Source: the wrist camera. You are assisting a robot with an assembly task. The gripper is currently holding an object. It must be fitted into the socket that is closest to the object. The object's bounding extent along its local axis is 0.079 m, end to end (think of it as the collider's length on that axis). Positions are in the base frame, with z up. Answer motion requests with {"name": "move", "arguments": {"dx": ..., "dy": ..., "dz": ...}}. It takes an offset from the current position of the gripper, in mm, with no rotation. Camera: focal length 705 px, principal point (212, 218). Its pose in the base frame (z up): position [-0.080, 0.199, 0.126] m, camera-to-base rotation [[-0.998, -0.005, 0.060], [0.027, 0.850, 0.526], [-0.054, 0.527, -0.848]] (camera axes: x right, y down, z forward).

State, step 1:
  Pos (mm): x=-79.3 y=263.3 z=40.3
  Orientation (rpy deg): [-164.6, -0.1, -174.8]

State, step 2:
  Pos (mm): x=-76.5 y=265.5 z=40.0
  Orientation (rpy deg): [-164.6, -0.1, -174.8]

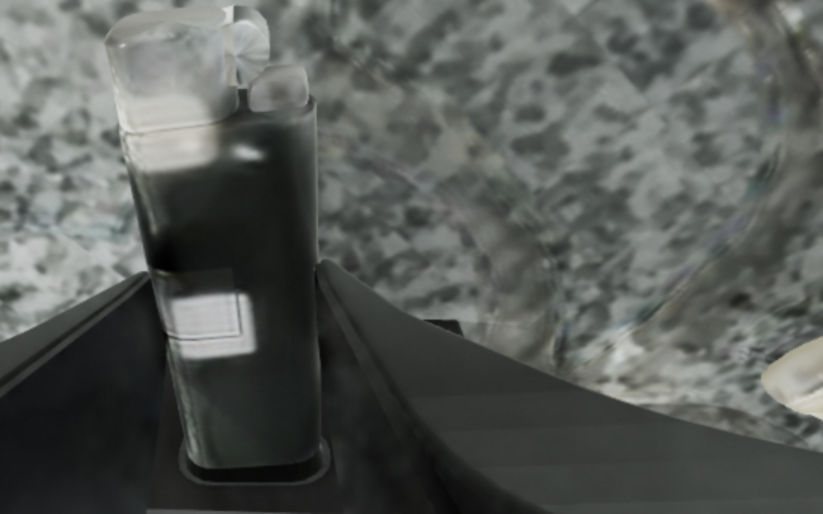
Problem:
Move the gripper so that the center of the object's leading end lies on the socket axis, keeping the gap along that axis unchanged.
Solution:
{"name": "move", "arguments": {"dx": -0.1, "dy": 0.0, "dz": -0.1}}

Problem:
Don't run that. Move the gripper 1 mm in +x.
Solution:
{"name": "move", "arguments": {"dx": 1.0, "dy": 0.0, "dz": 0.0}}
